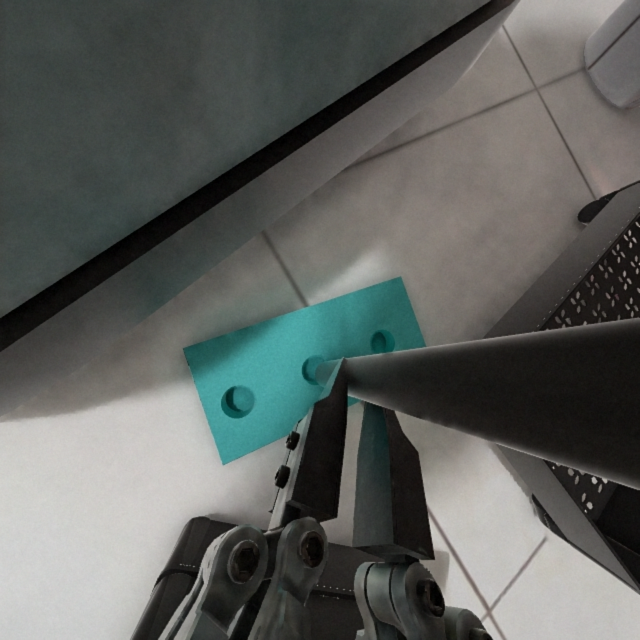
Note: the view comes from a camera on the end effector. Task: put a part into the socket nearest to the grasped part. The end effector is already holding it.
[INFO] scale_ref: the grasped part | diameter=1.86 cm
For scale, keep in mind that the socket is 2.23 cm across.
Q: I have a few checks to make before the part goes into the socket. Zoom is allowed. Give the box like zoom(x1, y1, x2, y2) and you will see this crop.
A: zoom(270, 340, 370, 440)
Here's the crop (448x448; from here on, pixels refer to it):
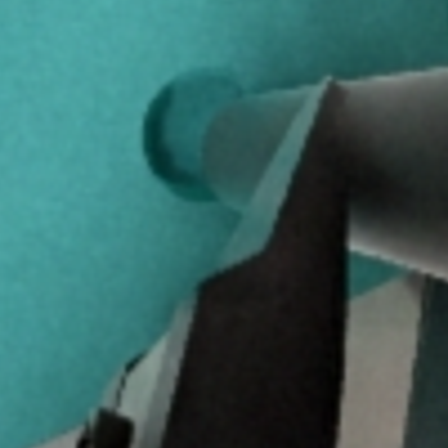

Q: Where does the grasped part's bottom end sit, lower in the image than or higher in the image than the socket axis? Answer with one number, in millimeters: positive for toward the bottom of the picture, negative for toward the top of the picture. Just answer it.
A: +2

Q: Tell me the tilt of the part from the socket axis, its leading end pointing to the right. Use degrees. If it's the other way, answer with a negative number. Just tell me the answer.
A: -1.2

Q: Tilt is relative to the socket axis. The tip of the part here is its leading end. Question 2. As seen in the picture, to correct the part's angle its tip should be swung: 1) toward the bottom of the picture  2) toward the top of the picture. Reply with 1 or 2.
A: 2

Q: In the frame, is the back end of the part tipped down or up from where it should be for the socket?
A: up

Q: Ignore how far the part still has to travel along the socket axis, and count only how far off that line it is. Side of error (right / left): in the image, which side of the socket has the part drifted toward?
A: Right

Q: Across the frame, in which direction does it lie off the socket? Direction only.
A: right
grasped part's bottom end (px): (257, 154)
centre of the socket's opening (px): (208, 134)
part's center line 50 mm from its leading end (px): (376, 164)
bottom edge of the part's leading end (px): (260, 215)
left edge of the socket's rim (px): (141, 136)
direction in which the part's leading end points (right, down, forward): [-0.23, 0.22, 0.95]
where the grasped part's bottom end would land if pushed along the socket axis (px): (245, 146)
